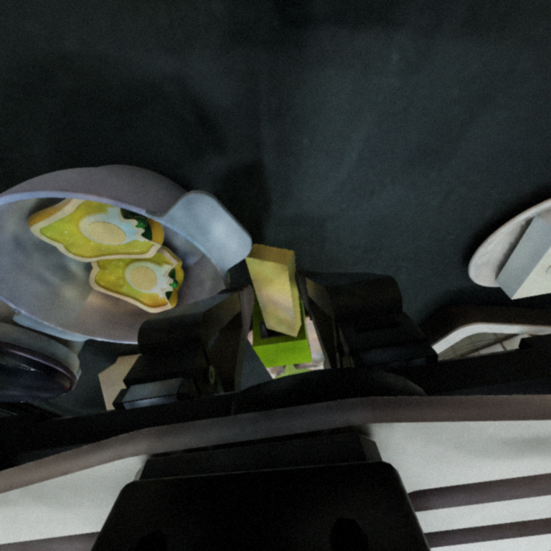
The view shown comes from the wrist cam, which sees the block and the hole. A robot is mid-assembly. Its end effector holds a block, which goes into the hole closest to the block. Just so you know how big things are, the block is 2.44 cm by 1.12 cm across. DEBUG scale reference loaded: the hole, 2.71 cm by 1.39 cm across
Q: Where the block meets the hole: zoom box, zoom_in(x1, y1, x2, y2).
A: zoom_in(200, 260, 340, 400)
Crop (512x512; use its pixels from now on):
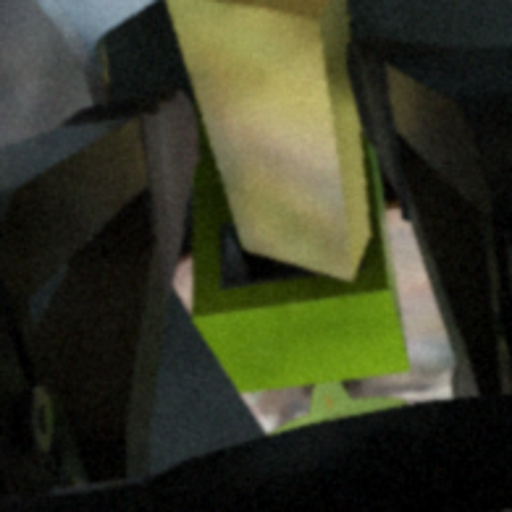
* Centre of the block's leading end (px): (306, 243)
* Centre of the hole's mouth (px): (289, 245)
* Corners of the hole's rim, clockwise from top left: (226, 226), (349, 207), (356, 266), (227, 285)
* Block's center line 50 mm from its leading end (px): (276, 92)
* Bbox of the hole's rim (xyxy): [226, 207, 356, 285]
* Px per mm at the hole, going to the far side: 4.2
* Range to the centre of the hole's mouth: 19.6 cm
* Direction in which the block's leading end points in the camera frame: [0.13, 0.66, 0.74]
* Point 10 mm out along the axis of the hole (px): (280, 222)
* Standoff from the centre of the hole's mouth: 3.4 mm
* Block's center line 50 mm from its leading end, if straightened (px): (253, 100)
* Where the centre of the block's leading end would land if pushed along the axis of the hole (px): (309, 251)
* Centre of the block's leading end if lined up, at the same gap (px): (286, 238)
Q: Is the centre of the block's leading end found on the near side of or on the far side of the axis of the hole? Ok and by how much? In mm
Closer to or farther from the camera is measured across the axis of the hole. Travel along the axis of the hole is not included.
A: Near side, 3.0 mm
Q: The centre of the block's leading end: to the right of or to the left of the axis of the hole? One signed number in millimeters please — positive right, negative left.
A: +3.5
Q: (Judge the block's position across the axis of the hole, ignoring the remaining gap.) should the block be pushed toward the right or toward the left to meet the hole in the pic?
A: toward the left
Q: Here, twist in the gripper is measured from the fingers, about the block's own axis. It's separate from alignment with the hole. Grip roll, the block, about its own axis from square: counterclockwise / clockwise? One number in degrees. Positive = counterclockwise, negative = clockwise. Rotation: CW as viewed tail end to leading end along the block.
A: -28
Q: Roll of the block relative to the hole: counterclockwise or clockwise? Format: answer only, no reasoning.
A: Clockwise
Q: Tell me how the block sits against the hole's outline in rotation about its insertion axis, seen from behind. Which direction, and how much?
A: Clockwise, 25 degrees
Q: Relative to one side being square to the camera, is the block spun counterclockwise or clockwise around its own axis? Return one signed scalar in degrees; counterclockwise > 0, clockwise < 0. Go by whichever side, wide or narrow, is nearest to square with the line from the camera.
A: -31
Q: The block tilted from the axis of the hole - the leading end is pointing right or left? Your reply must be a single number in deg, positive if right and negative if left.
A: -5
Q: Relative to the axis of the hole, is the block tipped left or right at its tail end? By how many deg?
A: Right, 5°
